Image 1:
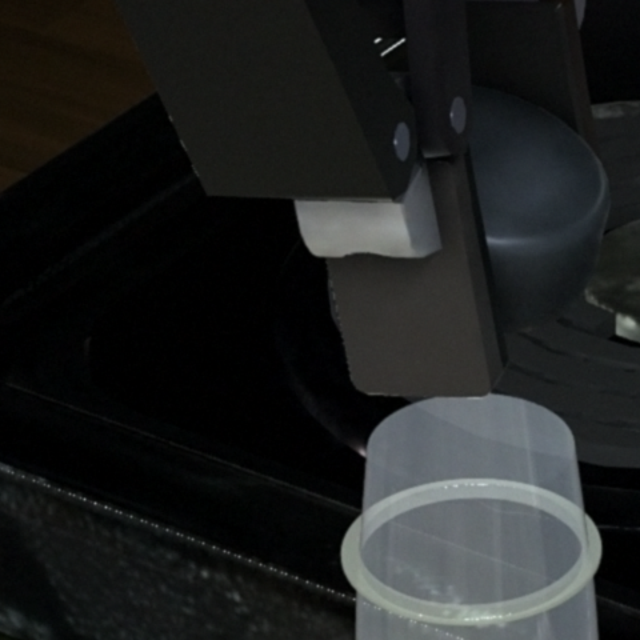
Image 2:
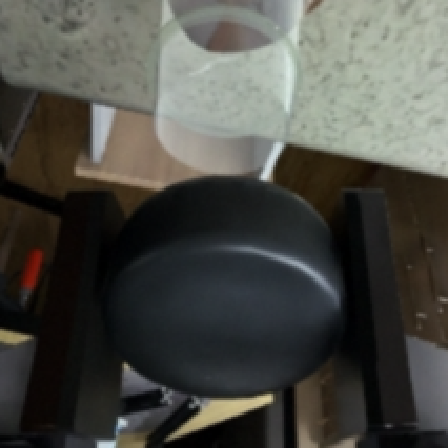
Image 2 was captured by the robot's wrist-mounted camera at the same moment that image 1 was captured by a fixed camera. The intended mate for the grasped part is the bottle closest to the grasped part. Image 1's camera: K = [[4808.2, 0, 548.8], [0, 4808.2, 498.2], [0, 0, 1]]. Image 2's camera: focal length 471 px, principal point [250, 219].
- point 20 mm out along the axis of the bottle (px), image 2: [216, 200]
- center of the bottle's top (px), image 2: [221, 131]
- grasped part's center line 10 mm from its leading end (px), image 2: [225, 306]
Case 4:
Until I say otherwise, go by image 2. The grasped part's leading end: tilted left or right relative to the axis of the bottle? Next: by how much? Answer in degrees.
0°
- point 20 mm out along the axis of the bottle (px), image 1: [466, 327]
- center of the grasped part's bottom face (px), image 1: [455, 247]
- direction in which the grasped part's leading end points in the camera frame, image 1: [-0.25, 0.74, 0.62]
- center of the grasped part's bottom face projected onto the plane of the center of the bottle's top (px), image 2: [234, 132]
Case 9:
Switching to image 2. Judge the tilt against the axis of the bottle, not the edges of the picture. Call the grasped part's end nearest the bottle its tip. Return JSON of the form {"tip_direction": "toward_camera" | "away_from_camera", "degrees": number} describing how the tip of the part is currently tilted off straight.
{"tip_direction": "away_from_camera", "degrees": 17}
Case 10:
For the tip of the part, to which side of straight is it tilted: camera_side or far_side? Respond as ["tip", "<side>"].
["tip", "far_side"]
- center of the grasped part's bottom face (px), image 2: [227, 265]
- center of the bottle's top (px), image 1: [470, 444]
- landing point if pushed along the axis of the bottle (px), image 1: [462, 454]
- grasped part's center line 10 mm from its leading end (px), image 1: [472, 192]
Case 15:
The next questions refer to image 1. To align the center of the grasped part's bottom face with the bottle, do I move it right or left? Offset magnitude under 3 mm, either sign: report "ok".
ok
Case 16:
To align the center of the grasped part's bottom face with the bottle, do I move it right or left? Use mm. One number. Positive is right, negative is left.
1.3
